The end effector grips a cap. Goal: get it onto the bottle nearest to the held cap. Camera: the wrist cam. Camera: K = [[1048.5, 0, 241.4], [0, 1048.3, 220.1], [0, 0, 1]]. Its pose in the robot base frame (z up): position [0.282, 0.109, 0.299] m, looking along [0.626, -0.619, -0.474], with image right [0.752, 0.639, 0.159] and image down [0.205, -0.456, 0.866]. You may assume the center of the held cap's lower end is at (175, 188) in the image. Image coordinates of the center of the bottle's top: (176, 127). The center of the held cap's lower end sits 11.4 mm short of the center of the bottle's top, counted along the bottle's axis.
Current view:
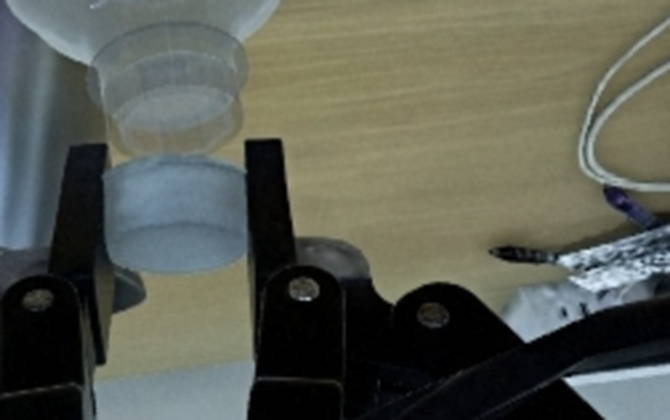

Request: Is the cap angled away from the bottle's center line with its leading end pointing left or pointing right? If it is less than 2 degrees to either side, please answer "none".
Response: right
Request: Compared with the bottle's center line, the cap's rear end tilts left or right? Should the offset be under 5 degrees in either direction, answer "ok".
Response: left
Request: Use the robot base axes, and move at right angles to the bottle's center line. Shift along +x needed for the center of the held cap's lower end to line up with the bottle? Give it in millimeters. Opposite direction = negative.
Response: -0.2
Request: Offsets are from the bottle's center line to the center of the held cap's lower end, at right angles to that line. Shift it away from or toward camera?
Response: Toward
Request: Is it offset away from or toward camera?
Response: Away
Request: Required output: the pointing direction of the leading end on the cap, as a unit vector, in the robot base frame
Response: [0.01, 0.16, -0.99]
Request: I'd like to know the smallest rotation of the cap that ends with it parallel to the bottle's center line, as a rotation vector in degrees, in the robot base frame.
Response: [-9, 1, 0]
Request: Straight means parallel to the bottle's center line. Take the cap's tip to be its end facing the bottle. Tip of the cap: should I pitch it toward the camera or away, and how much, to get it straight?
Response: Away, 6°
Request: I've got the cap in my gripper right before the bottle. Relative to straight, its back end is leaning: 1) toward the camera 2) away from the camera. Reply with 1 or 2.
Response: 2
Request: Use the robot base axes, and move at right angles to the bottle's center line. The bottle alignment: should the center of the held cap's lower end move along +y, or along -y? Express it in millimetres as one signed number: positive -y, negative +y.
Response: -2.9
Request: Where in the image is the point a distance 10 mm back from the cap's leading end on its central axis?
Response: (177, 240)
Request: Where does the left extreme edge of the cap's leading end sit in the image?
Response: (95, 192)
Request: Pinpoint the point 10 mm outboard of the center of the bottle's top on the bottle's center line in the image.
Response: (183, 173)
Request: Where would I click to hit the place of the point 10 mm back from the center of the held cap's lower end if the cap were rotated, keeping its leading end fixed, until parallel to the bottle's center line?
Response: (183, 236)
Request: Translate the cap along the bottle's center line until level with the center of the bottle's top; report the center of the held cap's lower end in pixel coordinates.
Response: (167, 135)
